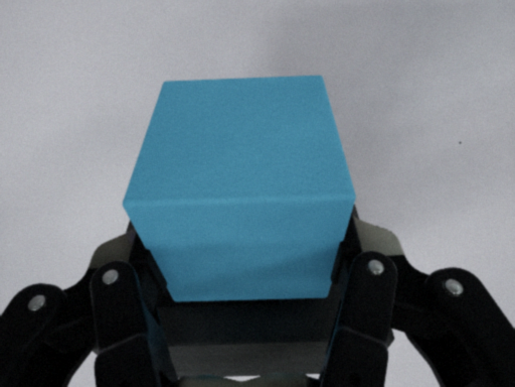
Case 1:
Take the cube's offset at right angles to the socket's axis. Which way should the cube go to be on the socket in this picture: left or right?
left
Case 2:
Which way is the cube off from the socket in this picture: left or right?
right
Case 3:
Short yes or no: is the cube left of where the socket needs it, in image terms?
No
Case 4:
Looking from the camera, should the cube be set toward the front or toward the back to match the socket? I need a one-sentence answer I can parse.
It should be set toward the back.
